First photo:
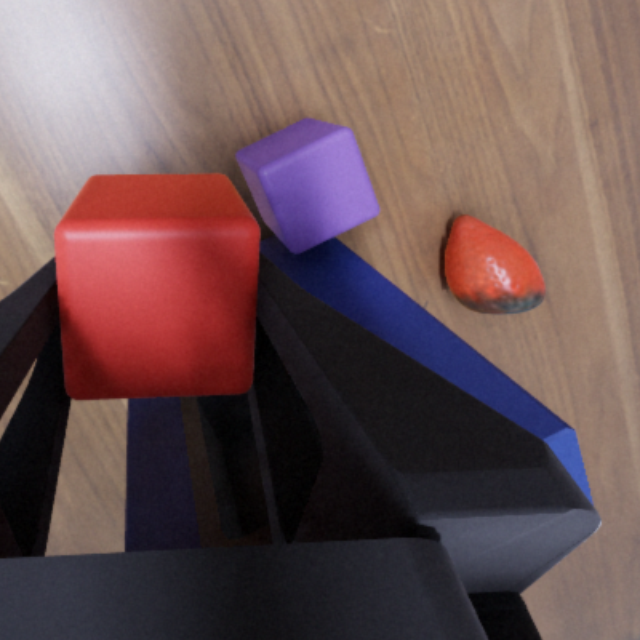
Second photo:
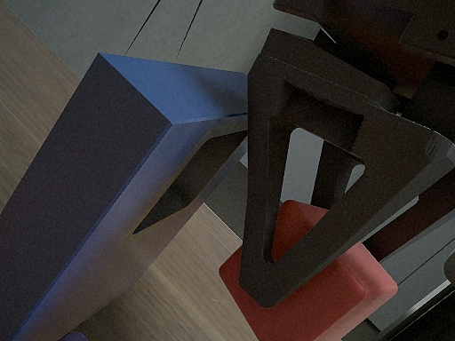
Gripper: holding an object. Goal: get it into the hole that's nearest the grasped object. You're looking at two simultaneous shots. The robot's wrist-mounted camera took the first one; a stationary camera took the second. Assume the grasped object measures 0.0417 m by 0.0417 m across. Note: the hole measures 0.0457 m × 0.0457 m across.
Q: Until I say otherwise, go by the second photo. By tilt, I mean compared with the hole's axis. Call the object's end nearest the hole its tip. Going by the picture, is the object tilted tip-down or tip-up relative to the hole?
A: tip-up
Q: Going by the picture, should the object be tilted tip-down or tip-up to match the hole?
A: tip-down
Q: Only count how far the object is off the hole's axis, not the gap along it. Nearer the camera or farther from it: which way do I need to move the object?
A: Nearer the camera.
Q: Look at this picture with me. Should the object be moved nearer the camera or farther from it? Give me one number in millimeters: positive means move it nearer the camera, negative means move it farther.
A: +19.5 mm
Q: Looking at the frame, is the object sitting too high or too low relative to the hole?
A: Too high
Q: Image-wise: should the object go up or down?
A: Down
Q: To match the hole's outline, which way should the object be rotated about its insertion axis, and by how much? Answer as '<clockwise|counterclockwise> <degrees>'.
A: counterclockwise 4
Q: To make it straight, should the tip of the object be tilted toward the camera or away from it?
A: The tip should be tilted 23° toward the camera.
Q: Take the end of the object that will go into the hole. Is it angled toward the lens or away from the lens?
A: Away from the lens
